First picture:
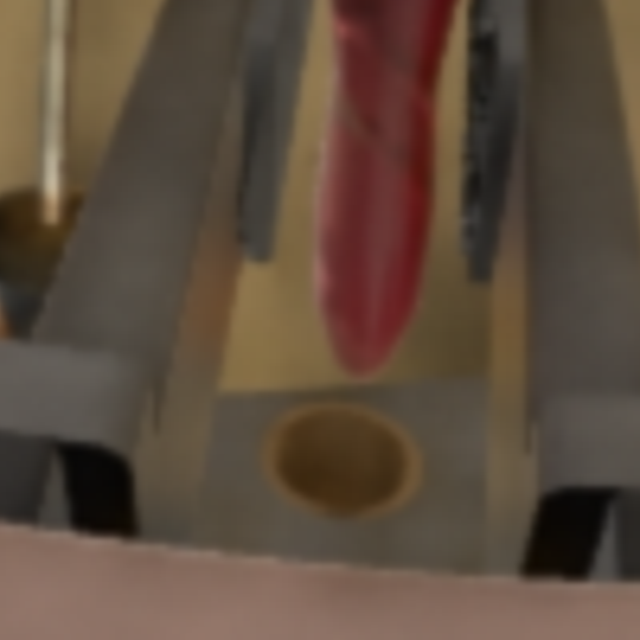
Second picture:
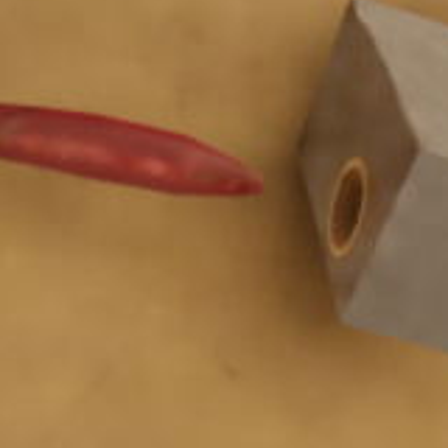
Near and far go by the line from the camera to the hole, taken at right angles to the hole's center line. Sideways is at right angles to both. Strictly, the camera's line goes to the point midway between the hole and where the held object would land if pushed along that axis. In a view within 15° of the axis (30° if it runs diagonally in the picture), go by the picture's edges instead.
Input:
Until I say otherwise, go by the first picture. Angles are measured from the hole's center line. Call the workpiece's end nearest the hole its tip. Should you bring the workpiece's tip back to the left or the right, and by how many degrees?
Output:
The left, 3.6°
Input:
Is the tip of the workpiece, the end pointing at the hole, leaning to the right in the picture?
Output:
Yes
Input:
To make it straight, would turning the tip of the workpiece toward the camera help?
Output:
Yes
